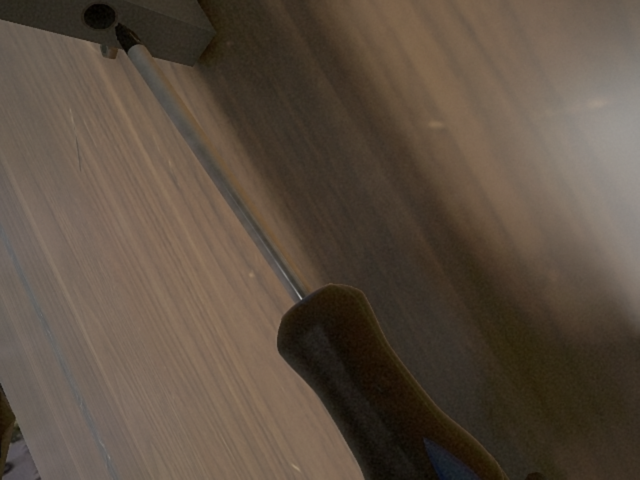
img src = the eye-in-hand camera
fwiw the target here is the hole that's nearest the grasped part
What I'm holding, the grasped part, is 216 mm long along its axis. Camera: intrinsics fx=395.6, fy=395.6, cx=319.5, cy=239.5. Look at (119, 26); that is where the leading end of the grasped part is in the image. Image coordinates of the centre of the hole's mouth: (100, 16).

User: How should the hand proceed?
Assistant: Tilt the grasped part's rear end 4.0 degrees left, pivoting on its leading end. Move the grasped part 3.8 mm left. Then slide it straight in.
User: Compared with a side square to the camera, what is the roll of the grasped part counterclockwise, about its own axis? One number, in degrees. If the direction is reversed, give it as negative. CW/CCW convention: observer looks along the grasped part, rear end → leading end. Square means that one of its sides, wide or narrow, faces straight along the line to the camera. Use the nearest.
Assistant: 23.6
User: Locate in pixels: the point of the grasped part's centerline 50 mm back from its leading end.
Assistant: (204, 152)
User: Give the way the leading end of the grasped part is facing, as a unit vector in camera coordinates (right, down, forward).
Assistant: [-0.57, -0.81, 0.14]
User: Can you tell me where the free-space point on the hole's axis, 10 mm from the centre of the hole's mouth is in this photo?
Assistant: (113, 41)
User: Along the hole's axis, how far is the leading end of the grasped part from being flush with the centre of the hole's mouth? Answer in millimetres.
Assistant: 5.8 mm
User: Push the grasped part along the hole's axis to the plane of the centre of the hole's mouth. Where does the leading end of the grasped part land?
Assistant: (111, 12)
